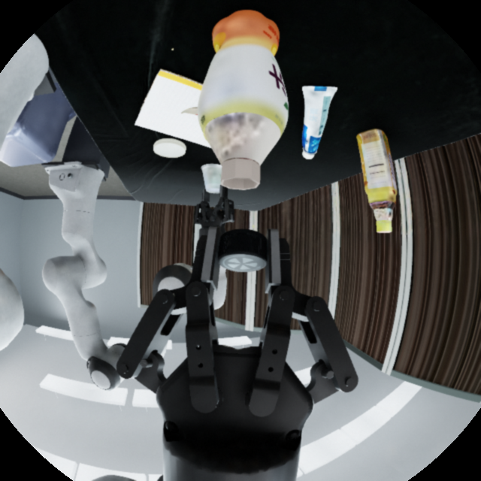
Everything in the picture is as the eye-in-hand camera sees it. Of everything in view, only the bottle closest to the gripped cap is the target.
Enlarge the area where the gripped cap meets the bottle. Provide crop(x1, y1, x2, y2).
crop(190, 150, 320, 280)
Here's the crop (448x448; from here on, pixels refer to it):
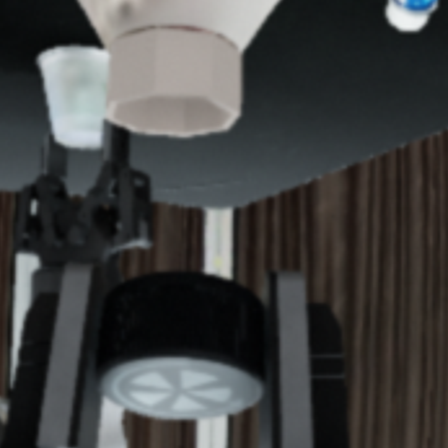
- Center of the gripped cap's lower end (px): (183, 314)
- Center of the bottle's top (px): (171, 116)
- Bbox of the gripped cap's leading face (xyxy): [101, 269, 265, 351]
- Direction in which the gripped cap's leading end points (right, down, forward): [0.05, -0.87, 0.49]
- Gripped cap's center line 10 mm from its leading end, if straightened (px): (181, 366)
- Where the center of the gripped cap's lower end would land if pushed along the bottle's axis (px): (189, 132)

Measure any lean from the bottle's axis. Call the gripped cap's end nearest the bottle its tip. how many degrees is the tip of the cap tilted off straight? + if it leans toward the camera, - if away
-27°

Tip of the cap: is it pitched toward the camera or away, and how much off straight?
Away, 27°

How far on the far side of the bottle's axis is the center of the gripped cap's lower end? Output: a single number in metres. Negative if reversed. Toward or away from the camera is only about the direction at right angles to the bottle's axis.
0.0096

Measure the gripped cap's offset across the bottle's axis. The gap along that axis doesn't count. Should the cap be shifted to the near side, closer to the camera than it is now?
Yes

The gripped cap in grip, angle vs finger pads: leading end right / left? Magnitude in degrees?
0 degrees
